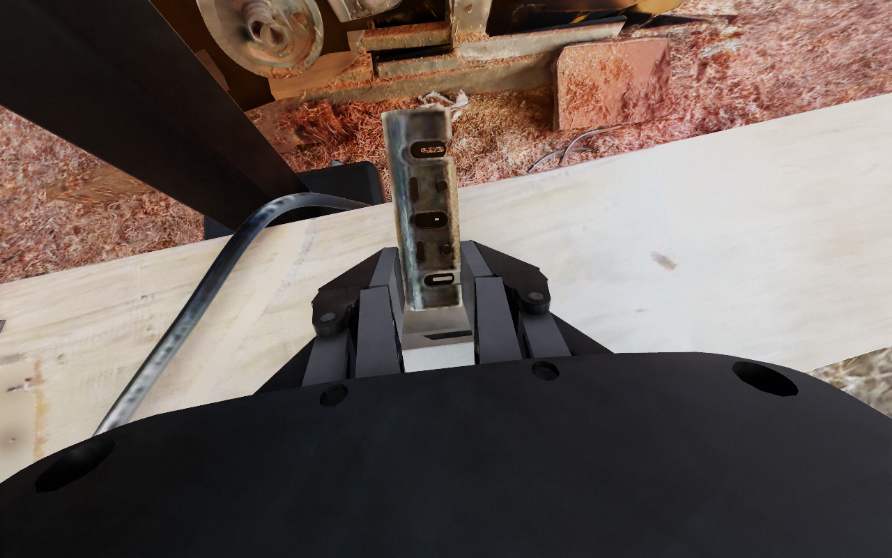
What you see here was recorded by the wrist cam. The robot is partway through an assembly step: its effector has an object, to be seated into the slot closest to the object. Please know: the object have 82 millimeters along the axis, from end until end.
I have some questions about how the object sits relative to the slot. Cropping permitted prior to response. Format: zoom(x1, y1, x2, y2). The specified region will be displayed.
zoom(230, 80, 630, 480)
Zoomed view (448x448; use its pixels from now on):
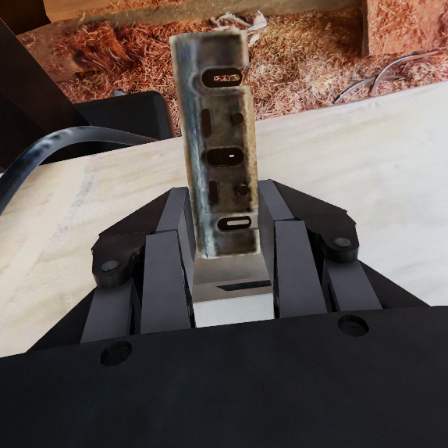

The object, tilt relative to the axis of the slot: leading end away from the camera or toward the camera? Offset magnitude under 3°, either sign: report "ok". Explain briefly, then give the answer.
If it were straight, the object would be seen about 64° from end-on
It's seen about 66° from end-on
Its tail end leans 66 - 64 = 2° away from the camera, so its leading end points toward the camera
Final answer: ok

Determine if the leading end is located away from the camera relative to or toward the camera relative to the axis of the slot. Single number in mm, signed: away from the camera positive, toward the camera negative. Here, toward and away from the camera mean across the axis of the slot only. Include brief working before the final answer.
Leading end at [229, 255], slot at [248, 285]
Gap along the axis ≈ 16.6 mm
Pushed straight in, it lands at [232, 289]
Its miss has a component of 2.7 px toward the camera
Scale that way ≈ 1.22 px/mm
Offset = 2.7 / 1.22 = 2.2 mm
Final answer: -2.2

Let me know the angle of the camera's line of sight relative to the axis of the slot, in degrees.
58°

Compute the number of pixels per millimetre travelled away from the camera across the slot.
1.2

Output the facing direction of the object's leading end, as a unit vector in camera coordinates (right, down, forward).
[0.07, 0.95, 0.31]

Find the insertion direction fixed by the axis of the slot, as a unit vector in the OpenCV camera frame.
[0.08, 0.94, 0.34]

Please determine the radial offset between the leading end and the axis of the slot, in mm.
7.4 mm

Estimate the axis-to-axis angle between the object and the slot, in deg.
1°
